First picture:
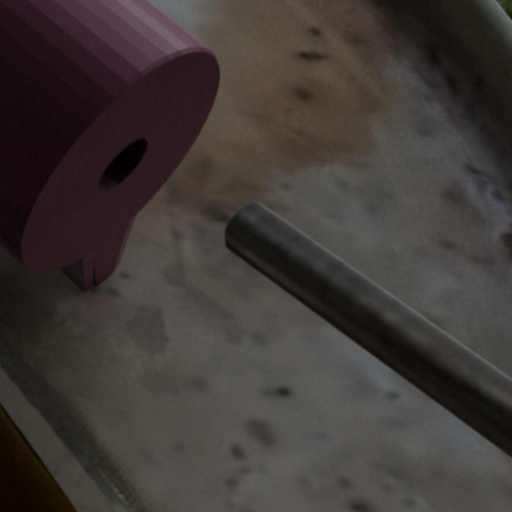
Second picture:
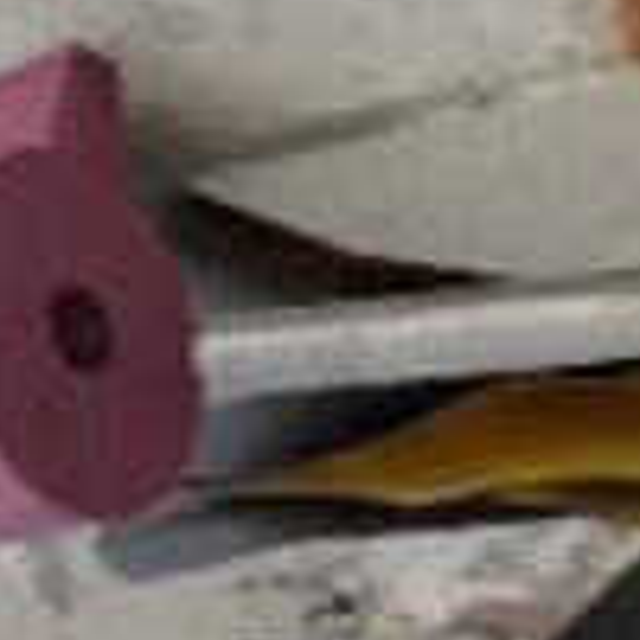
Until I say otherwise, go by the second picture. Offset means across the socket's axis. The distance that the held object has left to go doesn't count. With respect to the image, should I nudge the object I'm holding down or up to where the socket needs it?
up

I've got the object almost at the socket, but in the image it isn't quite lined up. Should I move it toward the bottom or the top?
top

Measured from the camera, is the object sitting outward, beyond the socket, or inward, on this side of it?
Inward

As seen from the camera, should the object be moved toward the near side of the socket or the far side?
far

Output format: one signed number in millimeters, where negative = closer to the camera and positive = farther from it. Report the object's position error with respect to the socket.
-4.4

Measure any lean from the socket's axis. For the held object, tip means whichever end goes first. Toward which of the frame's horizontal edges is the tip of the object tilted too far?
Toward the top edge

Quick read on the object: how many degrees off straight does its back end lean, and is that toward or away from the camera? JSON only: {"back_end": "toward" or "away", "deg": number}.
{"back_end": "toward", "deg": 3}

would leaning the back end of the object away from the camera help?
yes
